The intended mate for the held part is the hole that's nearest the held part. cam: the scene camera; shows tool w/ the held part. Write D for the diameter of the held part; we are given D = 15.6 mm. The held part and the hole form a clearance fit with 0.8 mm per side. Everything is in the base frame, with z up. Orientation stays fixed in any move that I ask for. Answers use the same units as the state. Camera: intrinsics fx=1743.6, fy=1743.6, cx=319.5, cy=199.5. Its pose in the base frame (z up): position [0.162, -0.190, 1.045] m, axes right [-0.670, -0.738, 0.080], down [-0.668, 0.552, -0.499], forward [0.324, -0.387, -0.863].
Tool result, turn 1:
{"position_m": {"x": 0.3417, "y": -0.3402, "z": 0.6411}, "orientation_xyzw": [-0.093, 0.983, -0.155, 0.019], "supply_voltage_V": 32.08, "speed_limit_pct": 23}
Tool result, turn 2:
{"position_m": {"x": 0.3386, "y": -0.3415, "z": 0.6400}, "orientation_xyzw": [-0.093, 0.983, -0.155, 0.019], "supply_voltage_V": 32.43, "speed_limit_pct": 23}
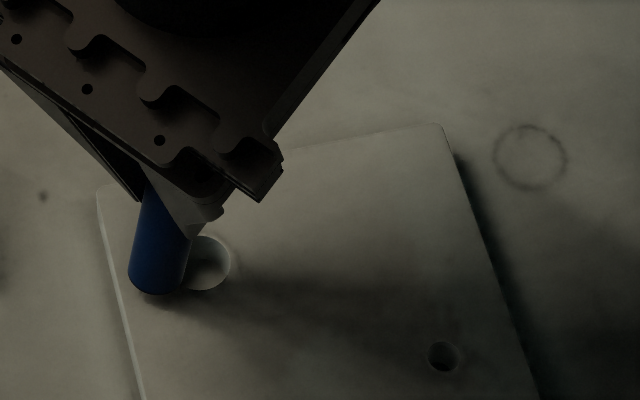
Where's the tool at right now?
{"x": 0.3386, "y": -0.3415, "z": 0.6400}

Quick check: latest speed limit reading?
23%

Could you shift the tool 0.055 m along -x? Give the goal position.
{"x": 0.2836, "y": -0.3415, "z": 0.6400}
